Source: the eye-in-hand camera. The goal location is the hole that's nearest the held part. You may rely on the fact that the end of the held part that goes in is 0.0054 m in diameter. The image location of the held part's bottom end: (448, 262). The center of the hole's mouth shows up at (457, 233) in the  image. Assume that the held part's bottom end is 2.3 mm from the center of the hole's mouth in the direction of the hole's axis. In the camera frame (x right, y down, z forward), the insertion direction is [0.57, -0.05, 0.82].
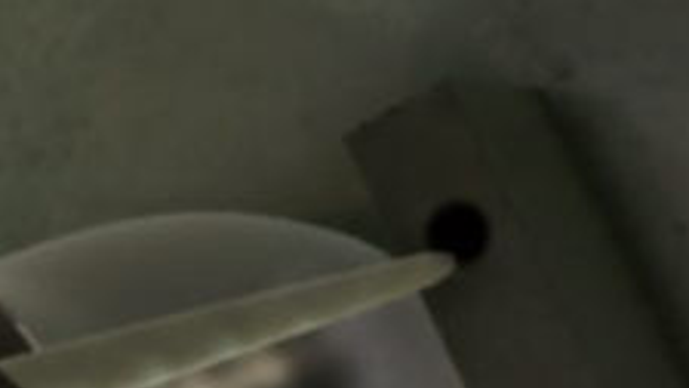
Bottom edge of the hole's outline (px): (459, 262)
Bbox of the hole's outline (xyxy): [428, 203, 487, 262]
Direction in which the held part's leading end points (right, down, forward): [0.47, -0.09, 0.88]
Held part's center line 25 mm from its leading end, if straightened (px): (394, 267)
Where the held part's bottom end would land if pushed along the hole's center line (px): (453, 262)
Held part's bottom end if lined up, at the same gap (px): (453, 233)
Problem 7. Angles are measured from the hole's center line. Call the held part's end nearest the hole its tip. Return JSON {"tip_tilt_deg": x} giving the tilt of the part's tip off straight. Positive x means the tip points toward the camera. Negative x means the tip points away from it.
{"tip_tilt_deg": -7}
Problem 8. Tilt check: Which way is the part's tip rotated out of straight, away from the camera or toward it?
The tip is rotated 7° away from the camera.
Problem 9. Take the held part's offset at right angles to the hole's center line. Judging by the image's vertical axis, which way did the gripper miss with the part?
Down
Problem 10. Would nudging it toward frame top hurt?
No
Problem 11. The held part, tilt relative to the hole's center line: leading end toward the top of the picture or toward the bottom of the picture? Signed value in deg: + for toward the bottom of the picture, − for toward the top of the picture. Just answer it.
-3
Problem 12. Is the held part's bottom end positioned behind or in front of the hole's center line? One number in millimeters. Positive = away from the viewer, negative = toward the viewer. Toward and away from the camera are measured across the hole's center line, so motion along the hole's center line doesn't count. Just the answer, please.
1
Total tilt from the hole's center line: 7 degrees
